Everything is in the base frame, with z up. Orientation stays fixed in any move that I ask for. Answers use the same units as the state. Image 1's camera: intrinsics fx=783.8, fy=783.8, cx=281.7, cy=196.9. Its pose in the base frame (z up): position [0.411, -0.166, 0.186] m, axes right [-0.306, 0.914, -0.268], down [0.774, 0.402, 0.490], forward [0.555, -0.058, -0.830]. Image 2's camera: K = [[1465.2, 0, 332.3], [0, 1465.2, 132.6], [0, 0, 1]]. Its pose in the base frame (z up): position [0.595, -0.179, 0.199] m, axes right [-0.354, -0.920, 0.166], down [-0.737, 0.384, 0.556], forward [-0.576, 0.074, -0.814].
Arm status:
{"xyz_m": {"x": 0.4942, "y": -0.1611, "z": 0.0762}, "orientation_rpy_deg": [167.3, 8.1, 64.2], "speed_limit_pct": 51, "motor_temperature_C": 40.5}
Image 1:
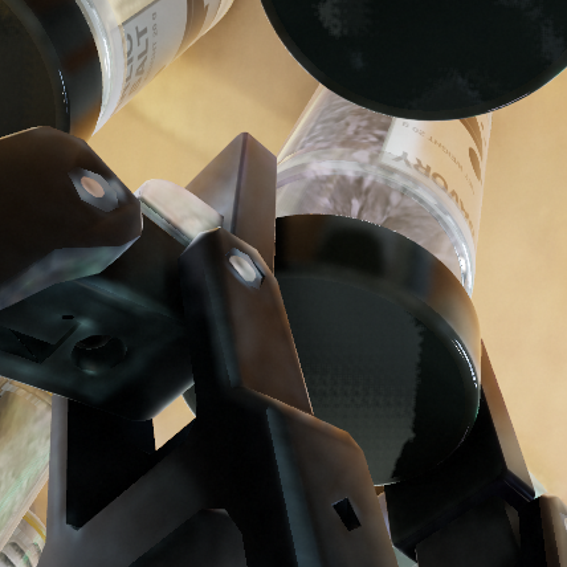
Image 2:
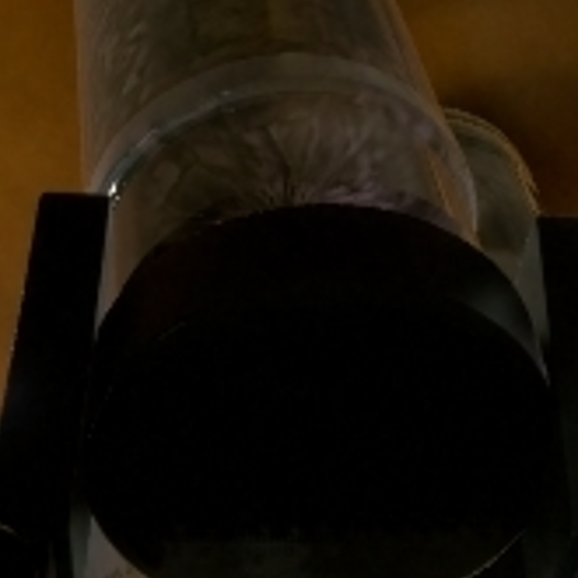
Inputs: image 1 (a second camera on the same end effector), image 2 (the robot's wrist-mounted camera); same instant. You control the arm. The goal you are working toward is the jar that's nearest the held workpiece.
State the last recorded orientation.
[167.3, 8.1, 64.2]
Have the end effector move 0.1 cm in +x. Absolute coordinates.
{"x": 0.4952, "y": -0.1611, "z": 0.0762}
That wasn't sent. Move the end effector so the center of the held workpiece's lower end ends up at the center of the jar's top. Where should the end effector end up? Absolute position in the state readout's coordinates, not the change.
{"x": 0.4965, "y": -0.1617, "z": 0.0582}
